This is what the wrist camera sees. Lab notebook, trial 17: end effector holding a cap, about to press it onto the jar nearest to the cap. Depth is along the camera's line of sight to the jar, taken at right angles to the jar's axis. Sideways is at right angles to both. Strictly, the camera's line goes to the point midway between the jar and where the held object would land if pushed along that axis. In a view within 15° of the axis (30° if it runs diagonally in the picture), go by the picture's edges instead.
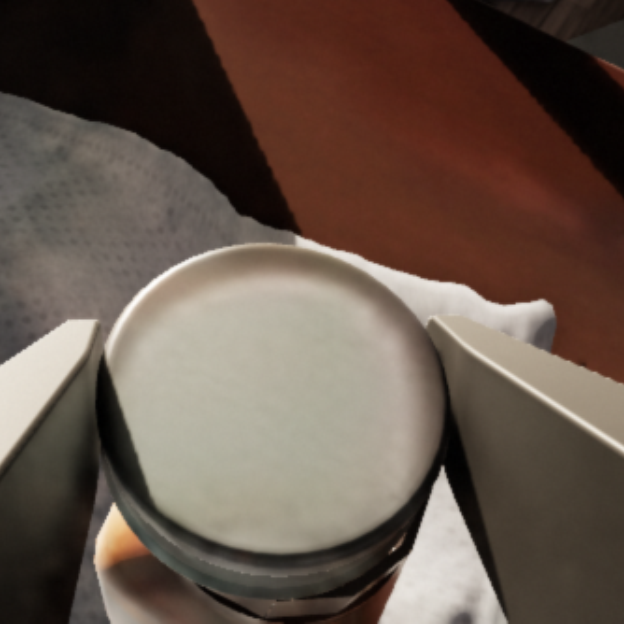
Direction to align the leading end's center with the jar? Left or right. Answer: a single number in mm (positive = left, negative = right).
-4.9
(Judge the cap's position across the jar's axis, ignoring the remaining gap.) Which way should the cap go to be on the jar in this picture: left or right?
right
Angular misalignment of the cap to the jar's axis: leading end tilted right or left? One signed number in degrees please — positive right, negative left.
4
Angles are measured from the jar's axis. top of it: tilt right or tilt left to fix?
right
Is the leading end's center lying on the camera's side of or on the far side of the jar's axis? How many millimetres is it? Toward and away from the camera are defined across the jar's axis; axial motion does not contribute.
far side, 0.8 mm
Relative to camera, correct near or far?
Near
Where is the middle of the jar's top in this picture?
(296, 456)
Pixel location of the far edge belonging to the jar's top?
(340, 346)
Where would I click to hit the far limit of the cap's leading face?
(320, 303)
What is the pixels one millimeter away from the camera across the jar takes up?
7.2
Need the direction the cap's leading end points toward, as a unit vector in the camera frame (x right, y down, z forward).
[-0.05, 0.57, 0.82]
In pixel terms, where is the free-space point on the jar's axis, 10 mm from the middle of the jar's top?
(310, 425)
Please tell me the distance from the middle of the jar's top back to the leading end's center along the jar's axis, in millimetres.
2.0 mm
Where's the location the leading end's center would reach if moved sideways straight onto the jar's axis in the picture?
(298, 450)
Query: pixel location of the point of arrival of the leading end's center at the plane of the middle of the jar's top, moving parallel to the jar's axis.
(263, 435)
